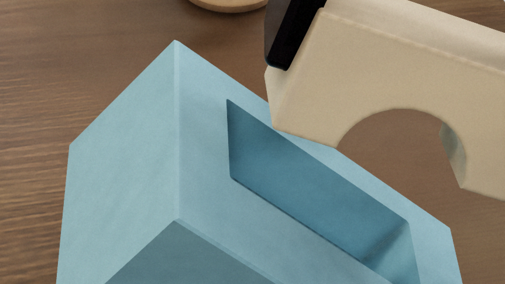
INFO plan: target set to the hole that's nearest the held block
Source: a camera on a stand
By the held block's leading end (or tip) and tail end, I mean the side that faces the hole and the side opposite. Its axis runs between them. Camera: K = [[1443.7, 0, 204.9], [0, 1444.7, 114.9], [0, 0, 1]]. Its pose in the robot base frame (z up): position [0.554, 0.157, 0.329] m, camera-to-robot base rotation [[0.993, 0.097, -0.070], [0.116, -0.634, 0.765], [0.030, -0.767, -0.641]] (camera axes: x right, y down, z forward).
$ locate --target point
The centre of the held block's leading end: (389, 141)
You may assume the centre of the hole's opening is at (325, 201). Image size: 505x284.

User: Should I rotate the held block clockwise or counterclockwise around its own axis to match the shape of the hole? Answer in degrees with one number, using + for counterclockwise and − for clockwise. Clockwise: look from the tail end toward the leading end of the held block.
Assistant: 5

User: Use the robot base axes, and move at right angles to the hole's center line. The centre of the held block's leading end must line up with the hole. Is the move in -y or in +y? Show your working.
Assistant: Move down in the image ≈ 0.9 mm, along [0.73, -0.48, -0.50]
Move away from the camera ≈ 1.2 mm, along [0.31, 0.87, -0.38]
y: 0.9 × -0.48 + 1.2 × 0.87 = 0.6 mm
So: +y

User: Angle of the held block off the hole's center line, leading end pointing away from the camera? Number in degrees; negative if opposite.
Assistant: 1

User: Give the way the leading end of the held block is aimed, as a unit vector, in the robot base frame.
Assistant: [-0.28, -0.28, -0.92]

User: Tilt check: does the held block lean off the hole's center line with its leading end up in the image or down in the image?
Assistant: Down

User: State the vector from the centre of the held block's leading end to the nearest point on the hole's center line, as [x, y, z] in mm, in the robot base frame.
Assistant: [1.0, 0.7, -0.9]

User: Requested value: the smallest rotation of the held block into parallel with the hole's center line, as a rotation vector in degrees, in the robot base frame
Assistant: [6, 20, -8]
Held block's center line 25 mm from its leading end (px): (432, 46)
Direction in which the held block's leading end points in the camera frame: [-0.34, 0.86, 0.39]
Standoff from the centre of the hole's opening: 23.1 mm
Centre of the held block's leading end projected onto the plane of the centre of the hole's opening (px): (321, 199)
